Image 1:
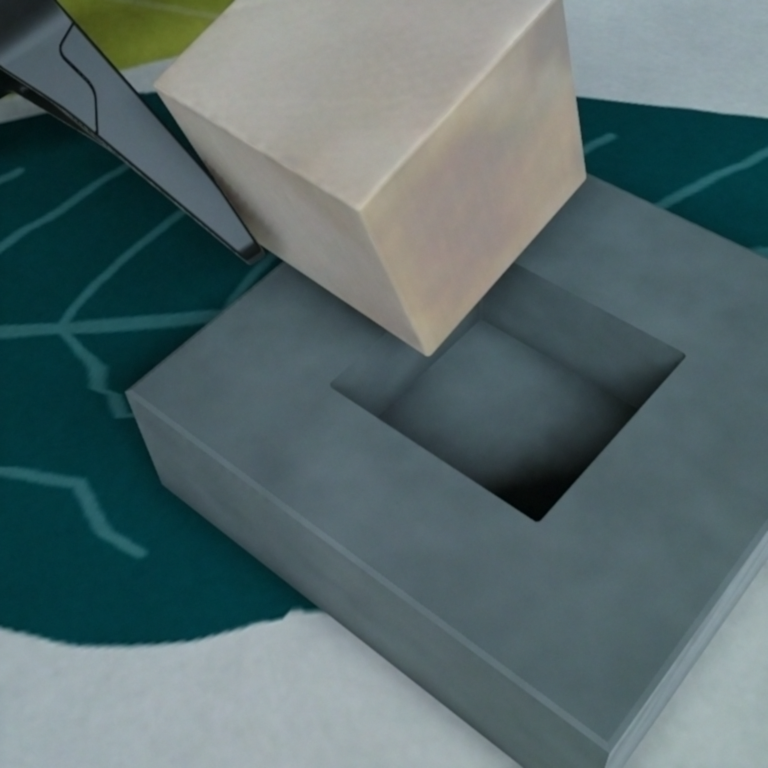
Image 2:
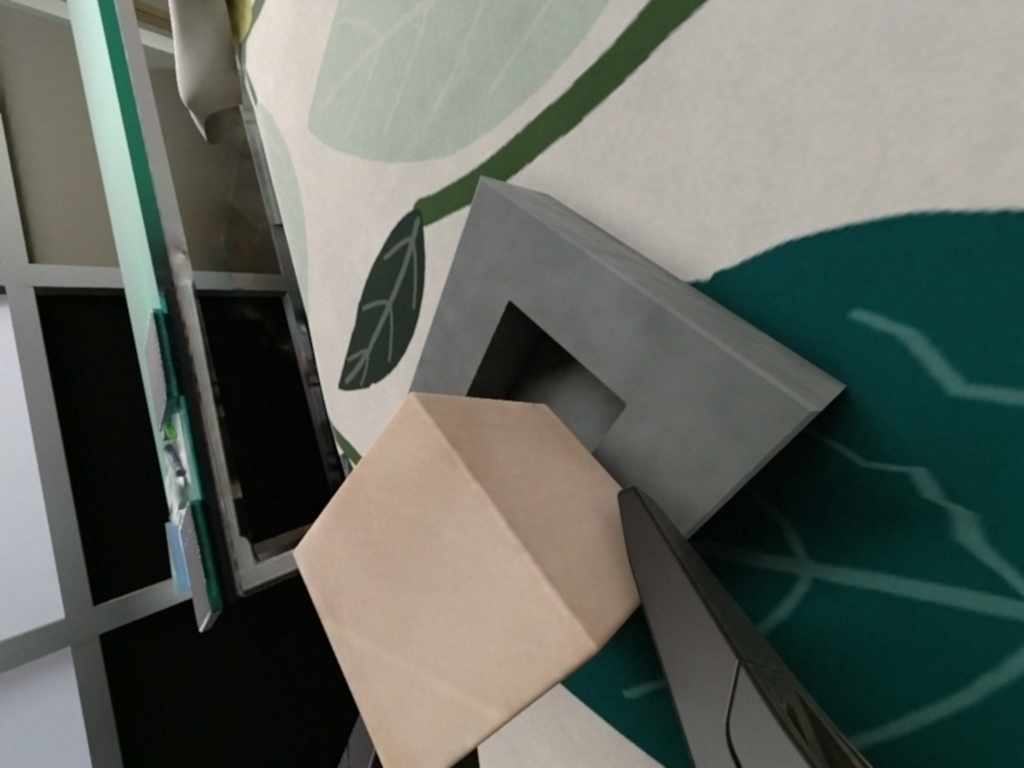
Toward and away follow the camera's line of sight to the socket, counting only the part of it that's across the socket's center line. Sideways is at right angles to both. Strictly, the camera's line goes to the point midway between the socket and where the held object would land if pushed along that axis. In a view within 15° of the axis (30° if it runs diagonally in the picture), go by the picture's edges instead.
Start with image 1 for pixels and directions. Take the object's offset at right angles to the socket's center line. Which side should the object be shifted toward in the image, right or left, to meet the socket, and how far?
Right, 18.6 mm

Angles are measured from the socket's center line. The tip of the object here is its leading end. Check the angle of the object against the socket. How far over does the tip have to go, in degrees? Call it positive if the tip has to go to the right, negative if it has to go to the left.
-11°

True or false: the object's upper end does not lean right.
true

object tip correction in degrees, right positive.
-11

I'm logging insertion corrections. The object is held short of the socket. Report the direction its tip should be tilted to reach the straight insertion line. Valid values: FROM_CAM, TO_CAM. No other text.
TO_CAM

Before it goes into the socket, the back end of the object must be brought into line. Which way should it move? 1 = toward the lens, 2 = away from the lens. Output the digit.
2

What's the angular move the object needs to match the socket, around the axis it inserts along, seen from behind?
3 degrees counterclockwise

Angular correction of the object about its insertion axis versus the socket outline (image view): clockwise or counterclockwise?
counterclockwise

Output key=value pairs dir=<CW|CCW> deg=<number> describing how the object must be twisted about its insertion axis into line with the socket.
dir=CCW deg=3

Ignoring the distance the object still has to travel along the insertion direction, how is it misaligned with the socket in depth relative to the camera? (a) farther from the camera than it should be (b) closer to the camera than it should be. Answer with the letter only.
a

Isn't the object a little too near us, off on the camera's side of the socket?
No
